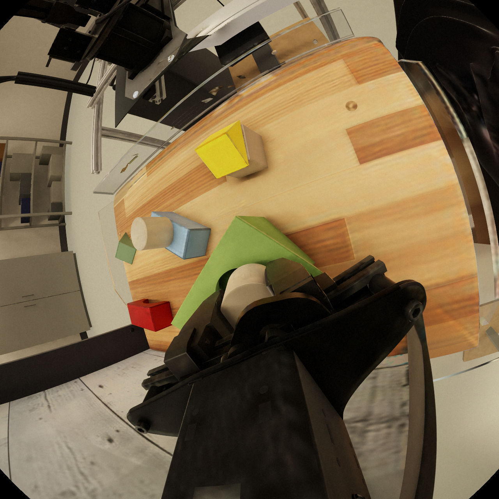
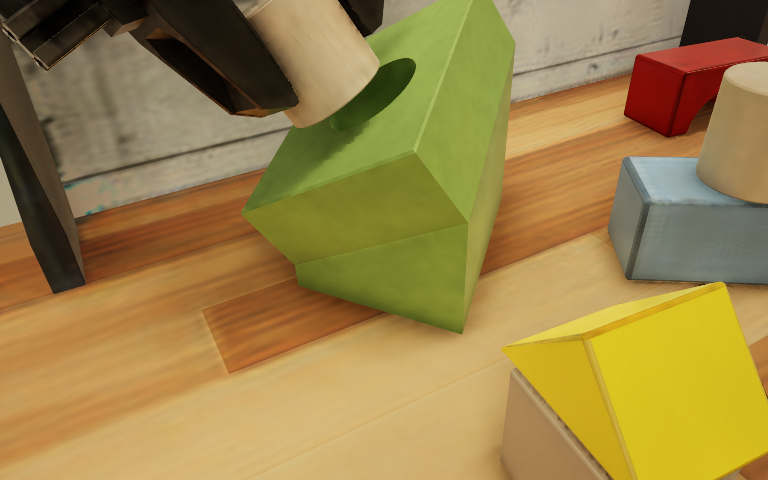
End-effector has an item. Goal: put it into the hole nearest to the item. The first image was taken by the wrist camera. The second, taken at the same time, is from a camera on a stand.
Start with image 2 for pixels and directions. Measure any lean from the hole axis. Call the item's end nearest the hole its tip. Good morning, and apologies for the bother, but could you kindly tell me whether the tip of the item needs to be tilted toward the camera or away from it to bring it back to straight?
Away
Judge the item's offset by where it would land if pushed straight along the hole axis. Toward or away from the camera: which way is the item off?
Toward the camera
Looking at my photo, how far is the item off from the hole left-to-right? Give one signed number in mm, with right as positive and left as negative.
-8 mm
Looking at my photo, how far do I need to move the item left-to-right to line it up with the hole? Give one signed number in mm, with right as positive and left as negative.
+8 mm
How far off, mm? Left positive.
8 mm
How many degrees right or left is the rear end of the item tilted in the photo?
2° right.
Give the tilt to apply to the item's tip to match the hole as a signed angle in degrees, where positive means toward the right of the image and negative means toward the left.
+2°
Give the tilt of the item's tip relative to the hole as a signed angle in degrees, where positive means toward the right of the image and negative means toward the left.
-2°
